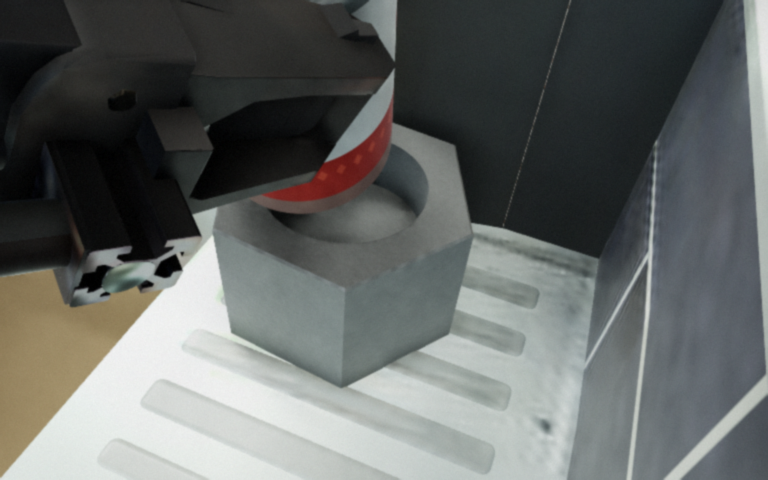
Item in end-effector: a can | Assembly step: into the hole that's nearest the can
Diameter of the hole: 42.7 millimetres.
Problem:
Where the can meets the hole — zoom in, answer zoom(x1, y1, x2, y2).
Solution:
zoom(120, 20, 520, 420)
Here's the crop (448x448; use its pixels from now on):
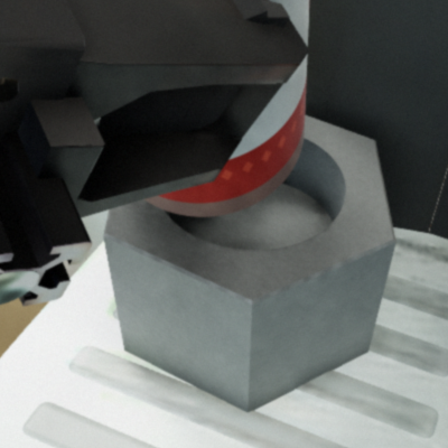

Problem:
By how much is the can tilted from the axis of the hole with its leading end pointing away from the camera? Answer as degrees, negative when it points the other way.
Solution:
22

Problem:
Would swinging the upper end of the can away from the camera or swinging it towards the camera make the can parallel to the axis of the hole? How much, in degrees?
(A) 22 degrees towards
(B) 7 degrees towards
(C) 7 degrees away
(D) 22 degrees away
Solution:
D

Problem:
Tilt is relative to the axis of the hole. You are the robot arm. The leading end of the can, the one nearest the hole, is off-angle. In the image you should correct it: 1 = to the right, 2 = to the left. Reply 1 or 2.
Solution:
2

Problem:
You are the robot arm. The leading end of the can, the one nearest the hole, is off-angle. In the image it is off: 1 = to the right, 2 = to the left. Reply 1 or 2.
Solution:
1
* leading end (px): (207, 129)
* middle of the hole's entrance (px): (252, 182)
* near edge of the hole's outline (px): (254, 250)
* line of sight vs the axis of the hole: 49 degrees
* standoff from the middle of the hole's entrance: 14.0 mm
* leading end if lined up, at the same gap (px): (254, 131)
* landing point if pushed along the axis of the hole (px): (208, 180)
